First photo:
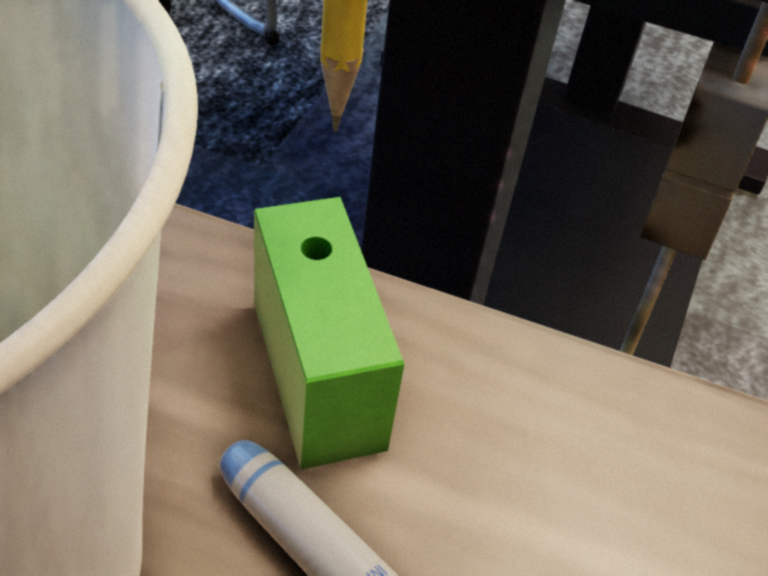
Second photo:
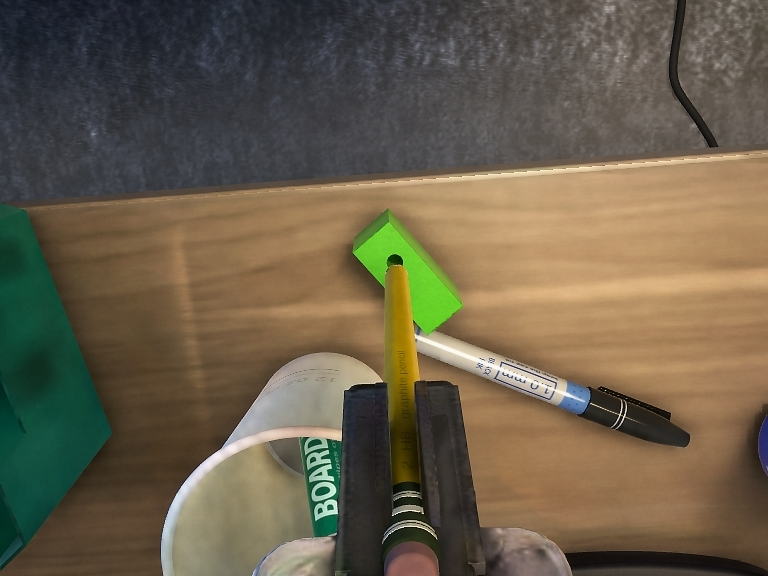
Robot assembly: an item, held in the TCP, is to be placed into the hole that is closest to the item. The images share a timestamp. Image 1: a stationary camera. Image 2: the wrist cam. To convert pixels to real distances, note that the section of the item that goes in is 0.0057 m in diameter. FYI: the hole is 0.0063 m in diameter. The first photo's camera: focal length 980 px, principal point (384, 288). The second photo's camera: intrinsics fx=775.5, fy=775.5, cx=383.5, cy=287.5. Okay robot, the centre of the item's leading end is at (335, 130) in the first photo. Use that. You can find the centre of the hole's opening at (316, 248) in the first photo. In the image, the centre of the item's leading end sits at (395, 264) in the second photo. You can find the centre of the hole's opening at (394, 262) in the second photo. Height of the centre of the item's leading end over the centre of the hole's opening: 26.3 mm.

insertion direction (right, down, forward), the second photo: [0.00, -0.26, 0.97]
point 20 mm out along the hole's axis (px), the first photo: (321, 173)
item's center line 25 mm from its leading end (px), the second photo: (396, 281)

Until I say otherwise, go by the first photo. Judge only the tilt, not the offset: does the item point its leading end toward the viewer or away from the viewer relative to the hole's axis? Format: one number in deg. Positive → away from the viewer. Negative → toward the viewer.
-1.0
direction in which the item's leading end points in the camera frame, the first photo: [-0.10, 0.66, 0.74]
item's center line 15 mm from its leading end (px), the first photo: (340, 61)

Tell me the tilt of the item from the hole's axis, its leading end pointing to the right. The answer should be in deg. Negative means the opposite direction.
0.1

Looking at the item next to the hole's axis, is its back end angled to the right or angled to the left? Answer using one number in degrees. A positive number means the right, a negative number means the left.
-0.1
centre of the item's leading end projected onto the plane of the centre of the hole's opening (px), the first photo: (327, 230)

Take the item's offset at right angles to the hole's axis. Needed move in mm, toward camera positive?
5.0 mm

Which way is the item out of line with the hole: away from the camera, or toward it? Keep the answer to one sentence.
It is out of line away from the camera.
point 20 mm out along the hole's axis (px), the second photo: (395, 275)
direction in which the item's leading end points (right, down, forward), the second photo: [0.00, -0.24, 0.97]
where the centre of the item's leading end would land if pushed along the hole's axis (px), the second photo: (394, 248)

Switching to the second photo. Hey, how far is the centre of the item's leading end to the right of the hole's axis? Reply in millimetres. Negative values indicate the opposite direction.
-0.2
